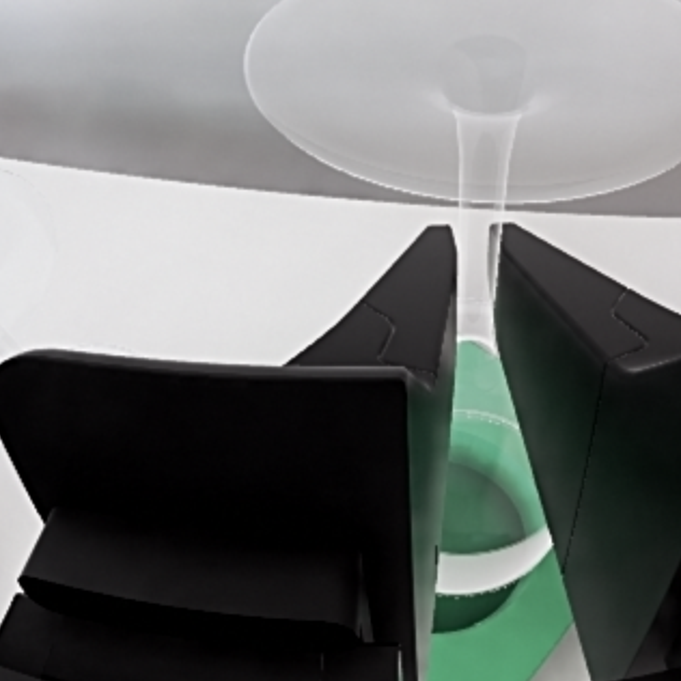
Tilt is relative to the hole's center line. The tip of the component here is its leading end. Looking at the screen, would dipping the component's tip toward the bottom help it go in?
No
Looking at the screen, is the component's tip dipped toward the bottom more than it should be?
Yes
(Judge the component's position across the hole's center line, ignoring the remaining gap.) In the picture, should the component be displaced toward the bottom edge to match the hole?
Yes
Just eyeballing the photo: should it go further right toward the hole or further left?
It should go further left.
